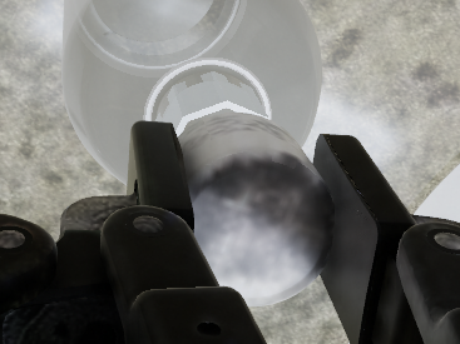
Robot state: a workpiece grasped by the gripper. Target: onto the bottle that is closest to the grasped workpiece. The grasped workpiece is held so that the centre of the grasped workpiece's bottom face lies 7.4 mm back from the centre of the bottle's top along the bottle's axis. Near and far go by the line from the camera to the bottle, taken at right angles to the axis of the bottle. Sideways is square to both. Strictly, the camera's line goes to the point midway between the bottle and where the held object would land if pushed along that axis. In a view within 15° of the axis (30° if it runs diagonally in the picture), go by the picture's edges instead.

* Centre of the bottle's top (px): (222, 157)
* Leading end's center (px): (233, 185)
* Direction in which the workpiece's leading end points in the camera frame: [0.01, -0.22, 0.97]
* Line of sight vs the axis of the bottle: 23.8 degrees
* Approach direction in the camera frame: [0.01, -0.27, 0.96]
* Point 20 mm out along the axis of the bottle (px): (240, 201)
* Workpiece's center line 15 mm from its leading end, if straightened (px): (247, 220)
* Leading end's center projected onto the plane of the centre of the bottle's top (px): (227, 169)
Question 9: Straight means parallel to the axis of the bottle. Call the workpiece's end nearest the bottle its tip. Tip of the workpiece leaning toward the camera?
No
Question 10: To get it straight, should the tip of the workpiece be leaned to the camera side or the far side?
Lean it 2.7° to the camera side.
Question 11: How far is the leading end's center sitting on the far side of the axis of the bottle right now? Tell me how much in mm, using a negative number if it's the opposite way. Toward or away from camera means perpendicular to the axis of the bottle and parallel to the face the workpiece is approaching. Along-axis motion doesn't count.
2.8
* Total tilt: 2.8 degrees
